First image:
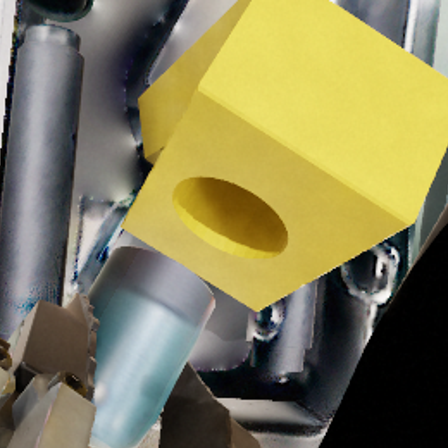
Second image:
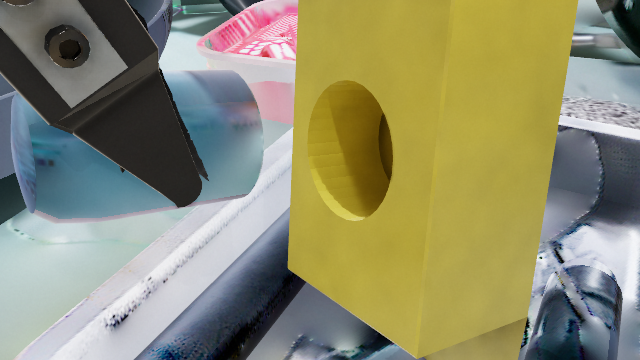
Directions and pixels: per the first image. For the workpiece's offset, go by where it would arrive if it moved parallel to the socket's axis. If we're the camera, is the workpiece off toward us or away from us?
toward us

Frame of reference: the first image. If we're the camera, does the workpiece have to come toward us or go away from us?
away from us

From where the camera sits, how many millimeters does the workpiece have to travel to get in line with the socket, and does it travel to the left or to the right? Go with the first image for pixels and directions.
7.4 mm, to the right

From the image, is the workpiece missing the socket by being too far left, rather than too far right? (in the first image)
Yes

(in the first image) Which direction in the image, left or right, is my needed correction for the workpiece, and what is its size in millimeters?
Right, 7.4 mm
